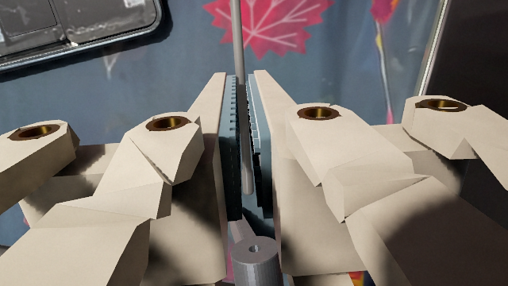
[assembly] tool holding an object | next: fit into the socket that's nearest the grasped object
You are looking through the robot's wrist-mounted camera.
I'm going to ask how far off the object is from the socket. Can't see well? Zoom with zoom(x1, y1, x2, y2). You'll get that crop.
zoom(160, 96, 350, 286)
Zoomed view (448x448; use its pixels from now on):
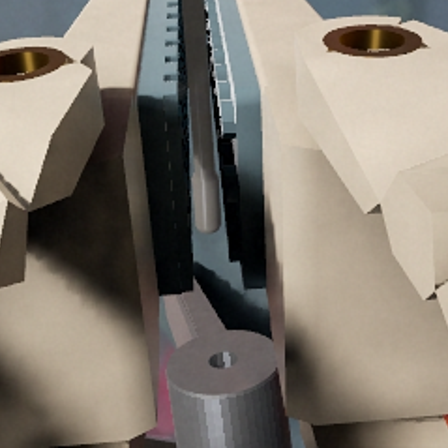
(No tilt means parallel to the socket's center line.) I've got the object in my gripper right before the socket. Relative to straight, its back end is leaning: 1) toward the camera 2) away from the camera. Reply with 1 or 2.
1
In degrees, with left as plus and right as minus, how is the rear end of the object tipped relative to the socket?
-3°
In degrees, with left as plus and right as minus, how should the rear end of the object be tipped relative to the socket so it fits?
+3°
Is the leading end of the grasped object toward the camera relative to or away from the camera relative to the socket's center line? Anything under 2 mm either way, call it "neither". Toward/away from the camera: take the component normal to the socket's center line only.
neither
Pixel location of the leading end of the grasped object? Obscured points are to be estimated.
(209, 228)
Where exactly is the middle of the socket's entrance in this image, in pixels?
(223, 359)
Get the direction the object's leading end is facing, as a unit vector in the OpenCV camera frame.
[0.06, 0.96, 0.28]
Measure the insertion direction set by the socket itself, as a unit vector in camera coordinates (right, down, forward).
[0.12, 0.97, 0.20]
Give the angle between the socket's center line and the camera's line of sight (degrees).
59°
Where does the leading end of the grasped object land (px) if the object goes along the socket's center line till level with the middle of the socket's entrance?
(226, 359)
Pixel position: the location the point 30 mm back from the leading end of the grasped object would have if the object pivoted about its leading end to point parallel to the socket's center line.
(184, 47)
